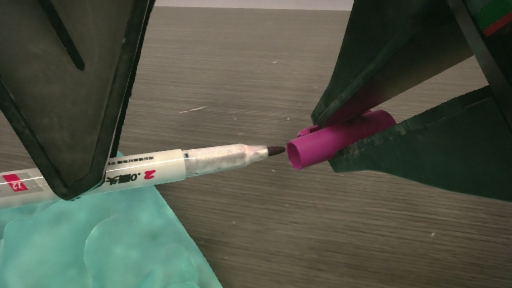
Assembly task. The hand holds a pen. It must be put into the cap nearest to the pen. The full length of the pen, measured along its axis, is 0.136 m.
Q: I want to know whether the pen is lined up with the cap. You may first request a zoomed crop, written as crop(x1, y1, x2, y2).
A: crop(200, 90, 320, 210)
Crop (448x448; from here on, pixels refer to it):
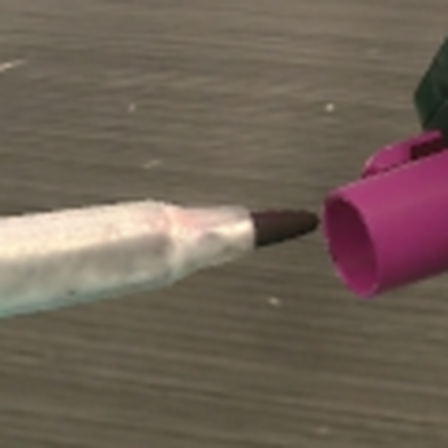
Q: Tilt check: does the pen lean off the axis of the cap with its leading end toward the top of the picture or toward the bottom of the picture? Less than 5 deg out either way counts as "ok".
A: down
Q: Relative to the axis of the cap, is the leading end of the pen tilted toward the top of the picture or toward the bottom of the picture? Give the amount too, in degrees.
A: down, 9 deg
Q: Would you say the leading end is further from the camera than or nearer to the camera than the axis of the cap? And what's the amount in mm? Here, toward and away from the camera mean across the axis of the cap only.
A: further, 2 mm
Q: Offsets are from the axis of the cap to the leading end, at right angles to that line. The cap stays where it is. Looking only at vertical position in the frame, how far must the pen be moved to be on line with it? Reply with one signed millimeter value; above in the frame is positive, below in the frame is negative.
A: -3 mm
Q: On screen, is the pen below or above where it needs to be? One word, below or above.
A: above
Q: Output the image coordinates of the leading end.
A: [318, 220]
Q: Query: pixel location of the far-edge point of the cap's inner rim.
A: [330, 251]
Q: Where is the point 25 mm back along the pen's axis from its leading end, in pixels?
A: [63, 258]
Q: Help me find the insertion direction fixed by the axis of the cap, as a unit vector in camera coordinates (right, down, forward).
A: [0.89, -0.29, 0.34]
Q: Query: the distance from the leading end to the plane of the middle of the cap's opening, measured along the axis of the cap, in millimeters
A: 1 mm
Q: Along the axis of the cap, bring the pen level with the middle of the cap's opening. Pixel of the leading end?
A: [331, 215]
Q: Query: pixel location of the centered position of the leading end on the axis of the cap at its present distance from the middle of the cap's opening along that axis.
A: [336, 250]
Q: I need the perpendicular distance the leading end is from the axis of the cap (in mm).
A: 4 mm
